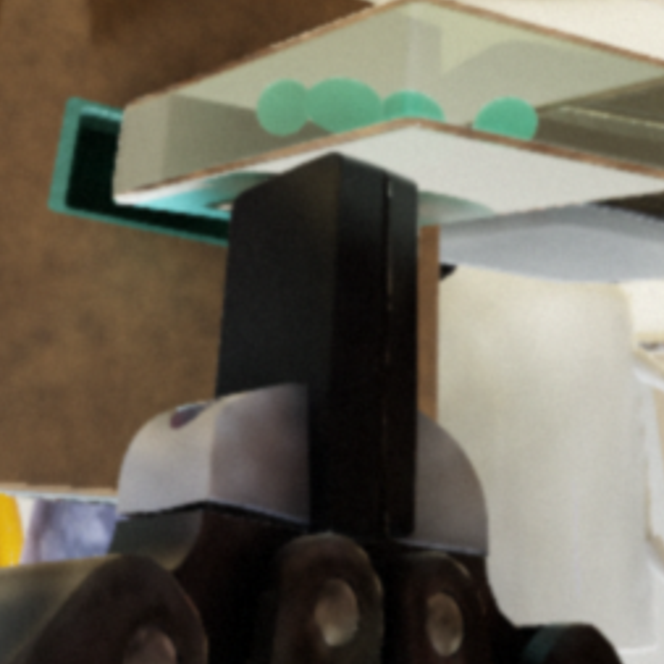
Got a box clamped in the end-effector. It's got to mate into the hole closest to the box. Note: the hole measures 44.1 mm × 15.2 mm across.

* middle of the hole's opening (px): [197, 184]
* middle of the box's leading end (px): [241, 172]
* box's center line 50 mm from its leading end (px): [451, 118]
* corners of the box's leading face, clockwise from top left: [119, 101], [357, 148], [353, 238], [108, 201]
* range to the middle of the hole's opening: 18.7 cm
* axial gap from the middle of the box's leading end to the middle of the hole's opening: 5.4 mm
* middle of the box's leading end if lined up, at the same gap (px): [217, 178]
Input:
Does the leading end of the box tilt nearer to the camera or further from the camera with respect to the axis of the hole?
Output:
further
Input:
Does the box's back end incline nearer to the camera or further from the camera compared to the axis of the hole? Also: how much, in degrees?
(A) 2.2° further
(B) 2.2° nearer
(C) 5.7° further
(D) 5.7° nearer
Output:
D
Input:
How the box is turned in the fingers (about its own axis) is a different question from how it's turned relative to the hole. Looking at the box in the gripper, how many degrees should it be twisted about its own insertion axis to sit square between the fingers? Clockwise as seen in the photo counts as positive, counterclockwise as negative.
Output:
7.6°
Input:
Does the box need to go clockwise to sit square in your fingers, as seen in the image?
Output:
Yes
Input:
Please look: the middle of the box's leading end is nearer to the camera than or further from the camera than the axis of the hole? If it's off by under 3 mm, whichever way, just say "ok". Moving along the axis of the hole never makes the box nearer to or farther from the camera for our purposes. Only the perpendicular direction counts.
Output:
further
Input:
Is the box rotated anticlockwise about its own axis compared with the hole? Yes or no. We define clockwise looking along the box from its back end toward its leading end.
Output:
yes
